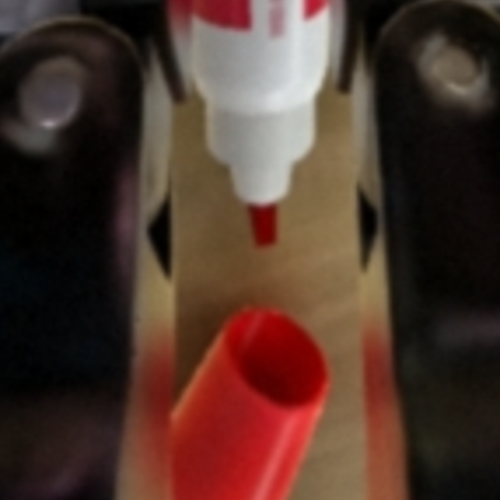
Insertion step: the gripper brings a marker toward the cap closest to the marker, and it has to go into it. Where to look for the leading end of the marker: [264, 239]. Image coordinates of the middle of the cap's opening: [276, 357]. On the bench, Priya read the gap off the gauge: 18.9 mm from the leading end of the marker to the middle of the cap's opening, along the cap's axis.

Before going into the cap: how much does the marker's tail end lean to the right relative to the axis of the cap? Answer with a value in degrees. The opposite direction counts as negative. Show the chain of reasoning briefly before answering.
Leading end at [264, 239]
20 mm back along its center line: [261, 87]
If it were straight, that would be at [330, 99]
The difference has a component of 65.9 px to the left
At about 8.43 px/mm, that's 65.9 / 8.43 = 7.8 mm
Its tail end leans asin(7.8 / 20) = 23° that way, so its leading end points to the right
=> -23
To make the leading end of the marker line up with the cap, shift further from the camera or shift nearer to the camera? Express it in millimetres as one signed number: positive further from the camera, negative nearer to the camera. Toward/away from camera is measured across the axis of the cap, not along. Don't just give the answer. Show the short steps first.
Leading end at [264, 239], cap at [276, 357]
Gap along the axis ≈ 18.9 mm
Pushed straight in, it lands at [204, 366]
Its miss has a component of 47.1 px nearer to the camera
Scale that way ≈ 6.01 px/mm
Offset = 47.1 / 6.01 = 7.8 mm
=> 7.8
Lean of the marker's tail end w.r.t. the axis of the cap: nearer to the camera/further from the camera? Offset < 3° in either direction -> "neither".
nearer
